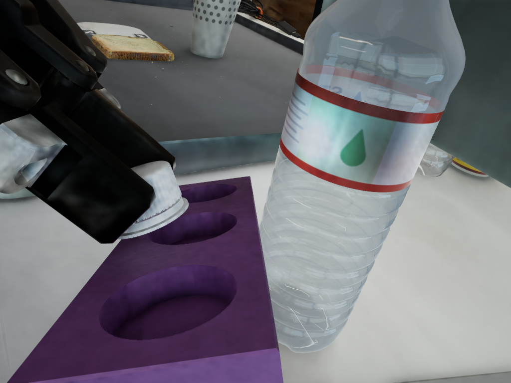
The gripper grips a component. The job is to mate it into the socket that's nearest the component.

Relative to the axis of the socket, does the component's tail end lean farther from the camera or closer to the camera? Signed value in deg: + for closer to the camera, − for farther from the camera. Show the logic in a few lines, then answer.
Leading end at [150, 219]
10 mm back along its center line: [139, 192]
If it were straight, that would be at [144, 190]
The difference has a component of 0.3 px closer to the camera
At about 0.66 px/mm, that's 0.3 / 0.66 = 0.5 mm
Its tail end leans asin(0.5 / 10) = 3° that way, so its leading end points farther from the camera
So: +3
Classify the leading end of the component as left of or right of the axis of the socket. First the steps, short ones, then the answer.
Leading end at [150, 219], socket at [193, 226]
Gap along the axis ≈ 8.5 mm
Pushed straight in, it lands at [155, 242]
Its miss has a component of 40.0 px left
Scale that way ≈ 2.88 px/mm
Offset = 40.0 / 2.88 = 13.9 mm
So: left
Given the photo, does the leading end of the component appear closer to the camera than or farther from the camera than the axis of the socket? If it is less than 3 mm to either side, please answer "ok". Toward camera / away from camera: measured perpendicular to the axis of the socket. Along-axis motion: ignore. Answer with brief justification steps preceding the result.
Leading end at [150, 219], socket at [193, 226]
Gap along the axis ≈ 8.5 mm
Pushed straight in, it lands at [155, 242]
Its miss has a component of 7.7 px closer to the camera
Scale that way ≈ 0.92 px/mm
Offset = 7.7 / 0.92 = 8.4 mm
So: closer
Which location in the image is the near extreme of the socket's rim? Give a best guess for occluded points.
[198, 241]
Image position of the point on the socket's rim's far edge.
[188, 214]
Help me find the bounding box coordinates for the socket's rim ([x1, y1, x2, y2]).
[147, 211, 237, 244]
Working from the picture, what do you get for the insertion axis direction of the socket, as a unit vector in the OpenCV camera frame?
[0.12, 0.96, 0.25]
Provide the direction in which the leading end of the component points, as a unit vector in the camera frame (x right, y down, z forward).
[0.29, 0.90, 0.33]
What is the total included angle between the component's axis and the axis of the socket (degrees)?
11
